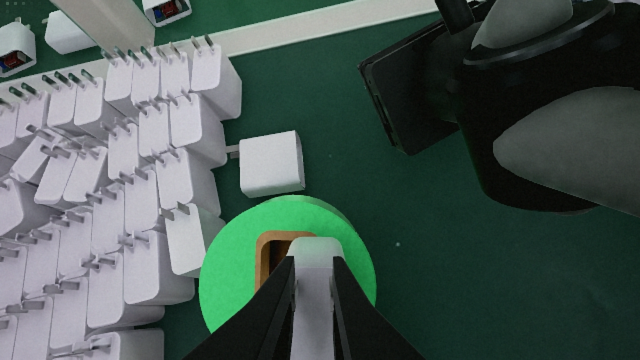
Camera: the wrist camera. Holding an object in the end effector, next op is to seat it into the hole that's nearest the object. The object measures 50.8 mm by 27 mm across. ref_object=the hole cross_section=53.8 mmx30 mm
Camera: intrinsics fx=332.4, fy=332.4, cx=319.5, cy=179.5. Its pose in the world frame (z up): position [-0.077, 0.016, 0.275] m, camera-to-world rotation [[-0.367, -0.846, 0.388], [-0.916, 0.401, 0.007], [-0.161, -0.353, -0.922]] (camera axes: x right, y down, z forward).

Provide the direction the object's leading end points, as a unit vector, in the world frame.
[0.42, -0.01, -0.91]

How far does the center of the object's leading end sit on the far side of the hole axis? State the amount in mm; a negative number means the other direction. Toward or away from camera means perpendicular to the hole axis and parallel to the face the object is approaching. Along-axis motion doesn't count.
-7.7

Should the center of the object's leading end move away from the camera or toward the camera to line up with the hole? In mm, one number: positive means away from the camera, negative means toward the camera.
7.7

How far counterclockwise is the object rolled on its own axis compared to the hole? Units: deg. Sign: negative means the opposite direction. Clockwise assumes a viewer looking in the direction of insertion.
1.4

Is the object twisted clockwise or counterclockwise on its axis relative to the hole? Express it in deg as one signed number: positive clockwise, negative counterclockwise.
-1.4

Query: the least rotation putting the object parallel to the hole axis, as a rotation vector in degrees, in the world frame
[1, 1, 0]

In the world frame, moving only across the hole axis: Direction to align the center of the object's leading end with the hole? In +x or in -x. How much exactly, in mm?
+x, 1.3 mm

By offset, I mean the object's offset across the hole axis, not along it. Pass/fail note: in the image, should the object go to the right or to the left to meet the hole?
To the left

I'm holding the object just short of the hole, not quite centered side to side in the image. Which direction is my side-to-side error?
Rightward.

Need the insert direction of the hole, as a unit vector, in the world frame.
[0.40, 0.00, -0.92]

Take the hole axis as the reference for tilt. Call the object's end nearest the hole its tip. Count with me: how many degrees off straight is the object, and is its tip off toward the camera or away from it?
1.6 degrees, toward the camera.

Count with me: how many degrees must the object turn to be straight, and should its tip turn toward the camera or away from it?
1.6 degrees, away from the camera.
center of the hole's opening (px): (287, 289)
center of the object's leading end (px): (315, 285)
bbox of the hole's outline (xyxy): [258, 239, 316, 339]
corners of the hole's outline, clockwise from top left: (261, 239), (316, 241), (313, 339), (258, 337)
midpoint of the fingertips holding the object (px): (313, 269)
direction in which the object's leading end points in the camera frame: [0.00, -0.04, 1.00]
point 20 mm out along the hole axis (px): (283, 304)
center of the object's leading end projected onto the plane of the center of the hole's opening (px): (315, 280)
